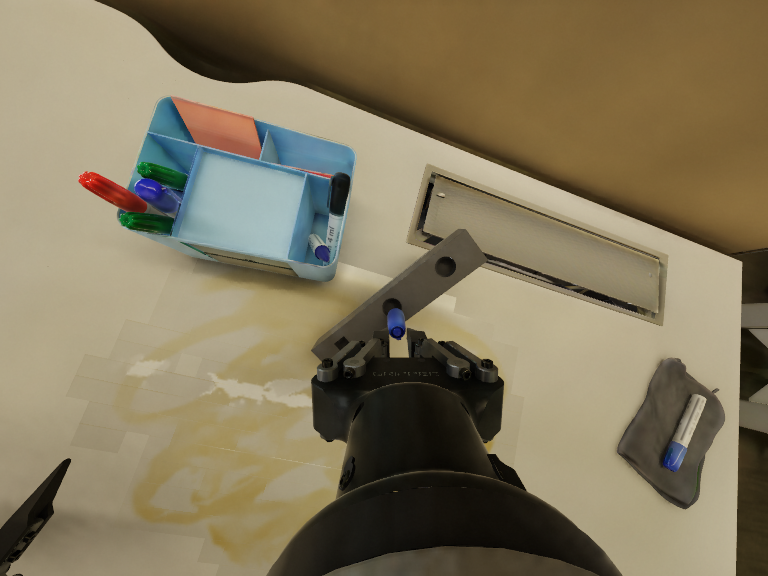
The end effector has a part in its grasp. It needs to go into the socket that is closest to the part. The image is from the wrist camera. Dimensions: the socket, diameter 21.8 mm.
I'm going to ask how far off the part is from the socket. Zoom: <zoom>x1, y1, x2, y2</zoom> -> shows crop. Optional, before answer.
<zoom>340, 260, 440, 360</zoom>
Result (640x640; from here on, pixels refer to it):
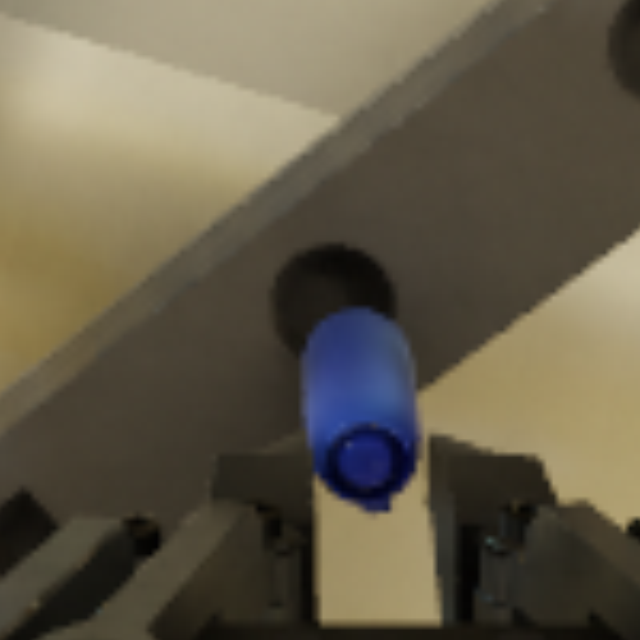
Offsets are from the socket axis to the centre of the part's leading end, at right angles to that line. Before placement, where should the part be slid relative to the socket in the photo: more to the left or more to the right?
It should be slid more to the left.
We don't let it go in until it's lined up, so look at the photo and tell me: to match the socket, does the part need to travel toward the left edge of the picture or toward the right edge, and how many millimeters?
Toward the left edge, 4.0 mm
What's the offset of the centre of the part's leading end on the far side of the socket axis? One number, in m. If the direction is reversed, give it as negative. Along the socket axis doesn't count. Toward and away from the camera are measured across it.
0.0086
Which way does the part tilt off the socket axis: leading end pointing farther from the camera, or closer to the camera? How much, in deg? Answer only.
0 degrees
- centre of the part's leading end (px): (356, 358)
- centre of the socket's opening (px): (332, 305)
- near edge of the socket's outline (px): (330, 244)
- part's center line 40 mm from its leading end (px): (366, 454)
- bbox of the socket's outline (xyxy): [268, 244, 395, 365]
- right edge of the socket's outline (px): (396, 304)
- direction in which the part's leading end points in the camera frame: [0.01, -0.24, 0.97]
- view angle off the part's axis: 21 degrees
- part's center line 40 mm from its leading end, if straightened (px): (361, 456)
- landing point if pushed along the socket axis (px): (356, 352)
